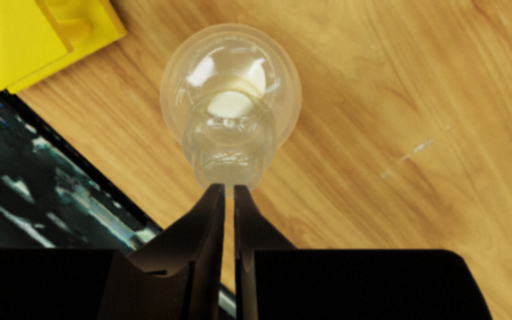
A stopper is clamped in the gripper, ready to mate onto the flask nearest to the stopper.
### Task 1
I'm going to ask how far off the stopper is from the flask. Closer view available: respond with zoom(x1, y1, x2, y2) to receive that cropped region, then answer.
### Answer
zoom(140, 30, 310, 200)
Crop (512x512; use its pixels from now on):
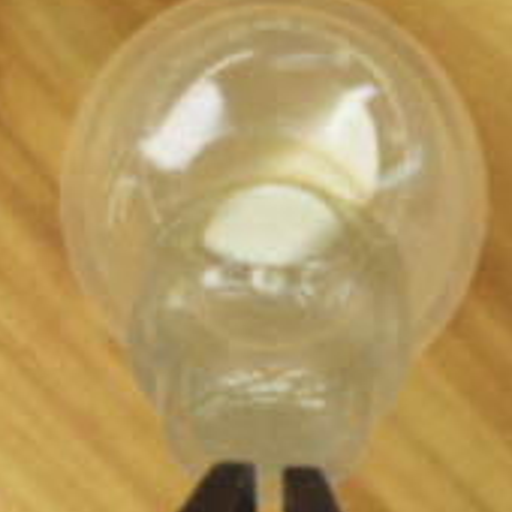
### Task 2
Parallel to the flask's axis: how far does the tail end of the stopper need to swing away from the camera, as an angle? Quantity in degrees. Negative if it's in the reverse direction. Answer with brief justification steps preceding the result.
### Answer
If it were straight, the stopper would be seen about 18° from end-on
It's seen about 39° from end-on
Its tail end leans 39 - 18 = 21° away from the camera, so its leading end points towards the camera
Answer: -21
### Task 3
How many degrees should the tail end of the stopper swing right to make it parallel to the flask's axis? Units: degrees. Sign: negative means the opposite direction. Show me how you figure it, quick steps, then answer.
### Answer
Leading end at (272, 293)
30 mm back along its center line: (265, 448)
If it were straight, that would be at (270, 371)
The difference has a component of 3.4 px left
At about 8.37 px/mm, that's 3.4 / 8.37 = 0.4 mm
Its tail end leans asin(0.4 / 30) = 1° that way, so its leading end points right
Answer: 1
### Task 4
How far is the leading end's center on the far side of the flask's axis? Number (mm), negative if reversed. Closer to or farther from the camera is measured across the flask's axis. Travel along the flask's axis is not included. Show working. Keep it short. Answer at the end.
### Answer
Leading end at (272, 293), flask at (274, 258)
Gap along the axis ≈ 15.1 mm
Pushed straight on, it lands at (273, 263)
Its miss has a component of 4.9 px away from the camera
Scale that way ≈ 6.36 px/mm
Offset = 4.9 / 6.36 = 0.8 mm
Answer: 0.8
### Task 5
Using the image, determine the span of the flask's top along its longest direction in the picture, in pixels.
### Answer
194
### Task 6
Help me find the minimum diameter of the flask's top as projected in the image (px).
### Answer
185
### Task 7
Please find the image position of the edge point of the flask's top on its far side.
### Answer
(272, 349)
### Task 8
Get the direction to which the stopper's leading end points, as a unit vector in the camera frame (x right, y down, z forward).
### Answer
[-0.02, -0.69, 0.72]
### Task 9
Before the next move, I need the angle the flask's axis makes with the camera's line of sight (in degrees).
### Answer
16
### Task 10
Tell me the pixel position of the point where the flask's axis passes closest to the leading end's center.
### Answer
(273, 288)
